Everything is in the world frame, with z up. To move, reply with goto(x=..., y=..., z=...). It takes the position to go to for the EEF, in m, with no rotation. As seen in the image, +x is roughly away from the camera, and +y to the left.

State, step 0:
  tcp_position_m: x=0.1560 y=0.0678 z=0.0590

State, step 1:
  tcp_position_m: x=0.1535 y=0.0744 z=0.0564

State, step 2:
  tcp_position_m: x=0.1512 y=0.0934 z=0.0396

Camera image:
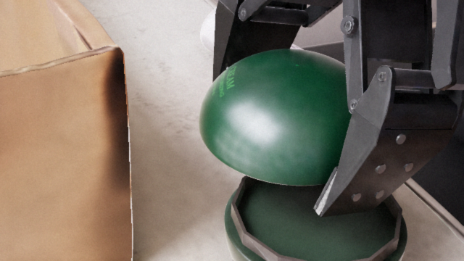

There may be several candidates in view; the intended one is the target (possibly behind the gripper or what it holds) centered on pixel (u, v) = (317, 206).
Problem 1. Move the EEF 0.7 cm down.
goto(x=0.1512, y=0.0934, z=0.0326)
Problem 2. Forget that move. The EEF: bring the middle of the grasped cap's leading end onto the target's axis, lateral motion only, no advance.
goto(x=0.1328, y=0.0806, z=0.0396)
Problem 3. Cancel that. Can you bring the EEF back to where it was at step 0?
goto(x=0.1560, y=0.0678, z=0.0590)
